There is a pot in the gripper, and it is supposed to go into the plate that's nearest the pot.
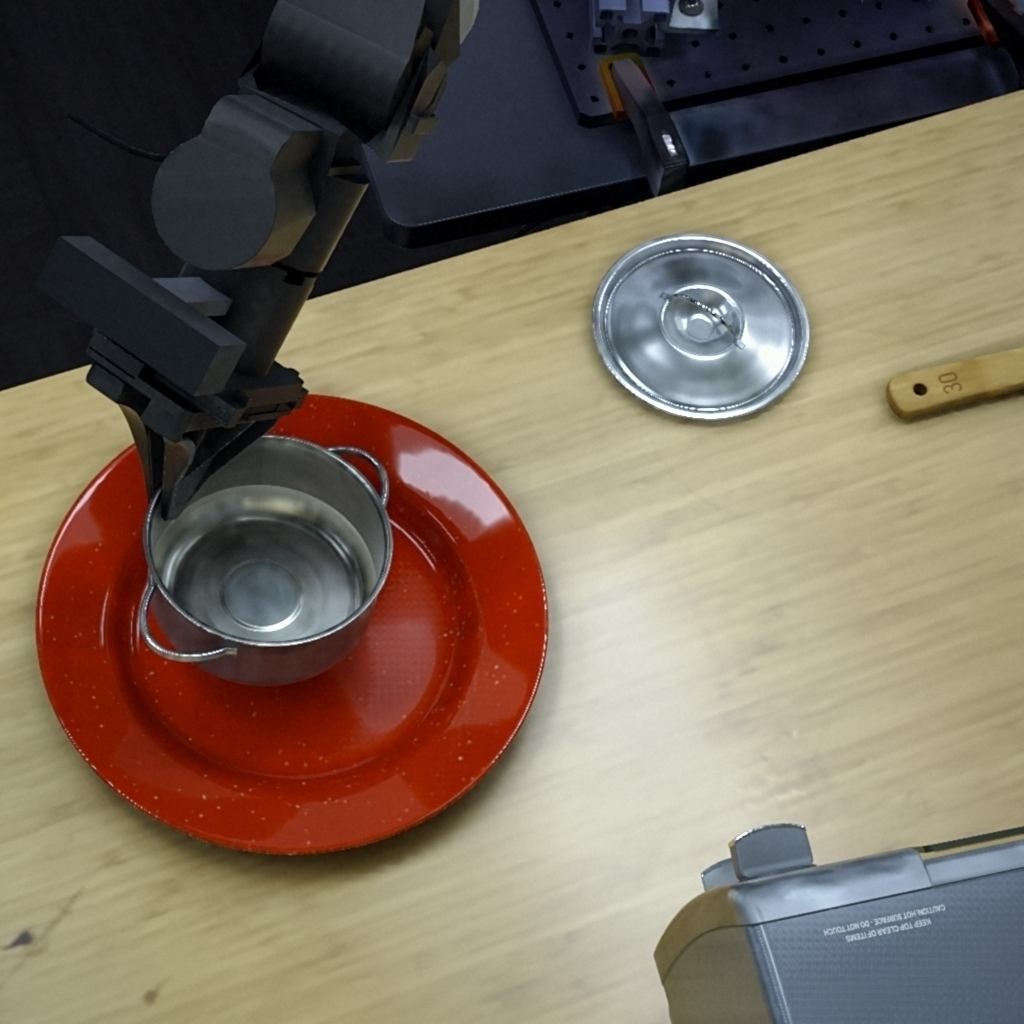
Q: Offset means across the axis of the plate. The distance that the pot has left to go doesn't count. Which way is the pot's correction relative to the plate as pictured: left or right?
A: Right
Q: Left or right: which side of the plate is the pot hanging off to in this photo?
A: left
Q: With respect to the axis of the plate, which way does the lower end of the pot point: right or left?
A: Left
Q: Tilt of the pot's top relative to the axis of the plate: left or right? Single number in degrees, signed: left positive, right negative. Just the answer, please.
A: -4.2
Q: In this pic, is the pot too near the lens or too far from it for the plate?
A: Too far
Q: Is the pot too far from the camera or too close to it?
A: Too far from the camera, by 6 mm.
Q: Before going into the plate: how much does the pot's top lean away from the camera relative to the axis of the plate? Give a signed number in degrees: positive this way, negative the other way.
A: +4.5
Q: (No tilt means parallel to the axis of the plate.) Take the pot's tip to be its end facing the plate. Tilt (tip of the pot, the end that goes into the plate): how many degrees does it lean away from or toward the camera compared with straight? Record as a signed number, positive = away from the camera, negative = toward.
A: -4.5°
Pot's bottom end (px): [261, 595]
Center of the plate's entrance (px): [293, 610]
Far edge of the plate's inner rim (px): [292, 399]
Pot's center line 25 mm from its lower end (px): [264, 569]
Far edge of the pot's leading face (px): [261, 511]
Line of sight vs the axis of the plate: 25.8 deg
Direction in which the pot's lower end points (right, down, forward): [-0.15, 0.54, 0.83]
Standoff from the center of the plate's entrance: 0.5 cm
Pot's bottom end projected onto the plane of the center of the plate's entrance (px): [261, 599]
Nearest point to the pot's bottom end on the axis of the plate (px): [293, 605]
